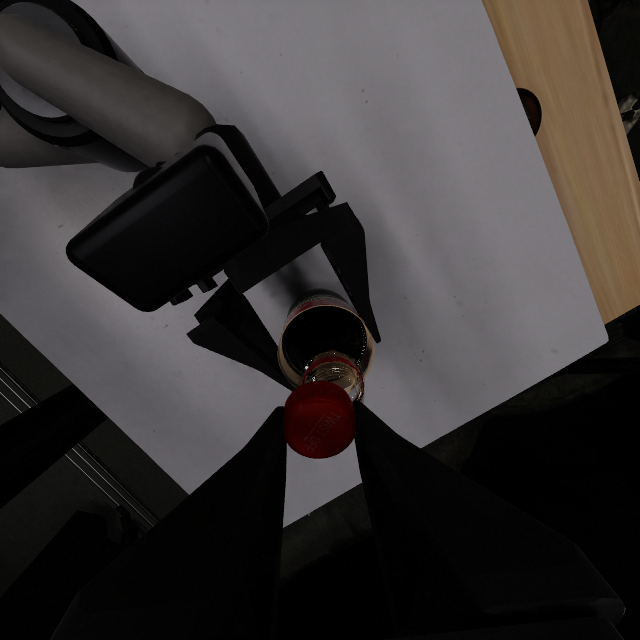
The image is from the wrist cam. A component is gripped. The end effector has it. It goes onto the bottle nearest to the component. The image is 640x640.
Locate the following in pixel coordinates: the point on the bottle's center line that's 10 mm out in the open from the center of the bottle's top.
[338, 416]
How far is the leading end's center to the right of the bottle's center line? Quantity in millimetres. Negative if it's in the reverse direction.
-7.6
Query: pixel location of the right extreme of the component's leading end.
[352, 406]
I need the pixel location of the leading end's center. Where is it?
[318, 410]
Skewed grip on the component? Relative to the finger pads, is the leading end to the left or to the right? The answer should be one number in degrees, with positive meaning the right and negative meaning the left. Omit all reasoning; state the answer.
-0.1
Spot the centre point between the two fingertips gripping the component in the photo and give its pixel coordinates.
[319, 415]
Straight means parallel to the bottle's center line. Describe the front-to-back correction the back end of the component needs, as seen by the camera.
Leaning toward the camera
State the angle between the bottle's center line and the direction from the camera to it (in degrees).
32.3°
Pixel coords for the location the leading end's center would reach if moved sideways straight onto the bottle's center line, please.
[335, 404]
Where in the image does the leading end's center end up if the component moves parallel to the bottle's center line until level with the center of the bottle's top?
[318, 409]
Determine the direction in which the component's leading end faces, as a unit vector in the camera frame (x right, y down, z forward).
[-0.06, -0.29, 0.96]
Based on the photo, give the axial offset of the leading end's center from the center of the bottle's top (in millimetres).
1.2 mm
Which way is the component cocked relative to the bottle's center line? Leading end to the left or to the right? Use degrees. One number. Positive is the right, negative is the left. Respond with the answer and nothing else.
-0.3
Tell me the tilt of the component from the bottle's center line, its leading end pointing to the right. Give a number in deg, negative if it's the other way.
-0.3
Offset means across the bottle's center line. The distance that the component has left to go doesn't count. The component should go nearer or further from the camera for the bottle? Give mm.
Nearer, 2.2 mm.
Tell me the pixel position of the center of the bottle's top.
[335, 402]
